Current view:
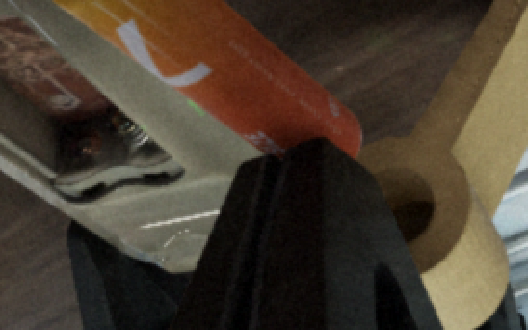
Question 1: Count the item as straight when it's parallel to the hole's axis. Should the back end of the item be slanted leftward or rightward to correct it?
It should be slanted rightward.
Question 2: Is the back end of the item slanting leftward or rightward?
It slants leftward.
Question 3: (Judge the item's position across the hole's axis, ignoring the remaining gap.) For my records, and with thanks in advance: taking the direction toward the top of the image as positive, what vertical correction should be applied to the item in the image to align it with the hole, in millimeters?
+3.7 mm
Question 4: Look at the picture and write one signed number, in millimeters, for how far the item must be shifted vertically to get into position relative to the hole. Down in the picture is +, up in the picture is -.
-3.7 mm
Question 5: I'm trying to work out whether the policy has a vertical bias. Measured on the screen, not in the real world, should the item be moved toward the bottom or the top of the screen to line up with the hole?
Top
